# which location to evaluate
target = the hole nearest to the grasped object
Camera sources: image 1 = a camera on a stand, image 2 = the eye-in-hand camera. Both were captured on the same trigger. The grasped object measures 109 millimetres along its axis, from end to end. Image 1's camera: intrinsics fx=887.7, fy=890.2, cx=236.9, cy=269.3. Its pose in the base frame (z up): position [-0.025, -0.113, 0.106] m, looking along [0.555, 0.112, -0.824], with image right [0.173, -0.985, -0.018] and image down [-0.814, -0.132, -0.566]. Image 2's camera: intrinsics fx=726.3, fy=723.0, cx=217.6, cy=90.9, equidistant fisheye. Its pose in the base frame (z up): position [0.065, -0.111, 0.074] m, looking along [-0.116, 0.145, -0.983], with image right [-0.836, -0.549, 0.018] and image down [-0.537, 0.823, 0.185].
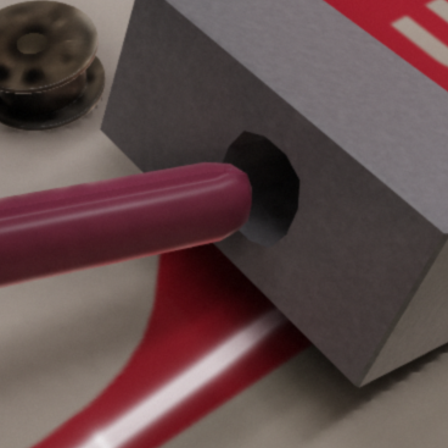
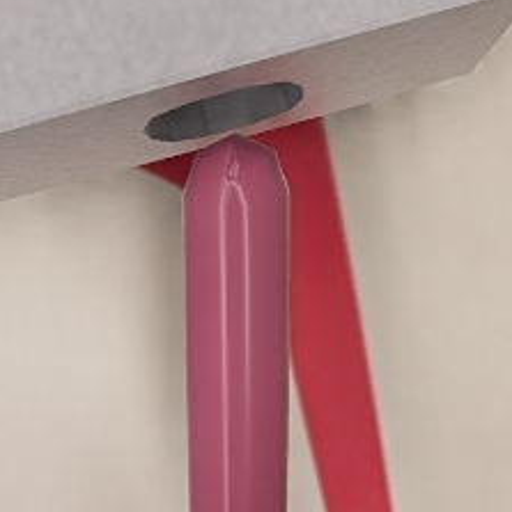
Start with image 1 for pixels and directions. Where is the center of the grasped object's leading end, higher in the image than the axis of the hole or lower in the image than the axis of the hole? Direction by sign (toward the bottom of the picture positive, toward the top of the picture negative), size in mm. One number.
0.4

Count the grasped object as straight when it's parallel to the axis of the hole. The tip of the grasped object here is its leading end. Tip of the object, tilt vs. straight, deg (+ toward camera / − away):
18.8°

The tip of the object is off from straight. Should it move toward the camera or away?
away
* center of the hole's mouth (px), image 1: [257, 189]
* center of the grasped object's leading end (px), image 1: [249, 194]
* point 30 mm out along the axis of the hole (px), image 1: [84, 231]
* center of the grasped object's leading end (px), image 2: [236, 133]
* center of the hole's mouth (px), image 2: [225, 114]
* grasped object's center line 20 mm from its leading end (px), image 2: [237, 339]
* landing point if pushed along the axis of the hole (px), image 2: [230, 113]
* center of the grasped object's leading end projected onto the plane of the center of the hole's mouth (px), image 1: [259, 192]
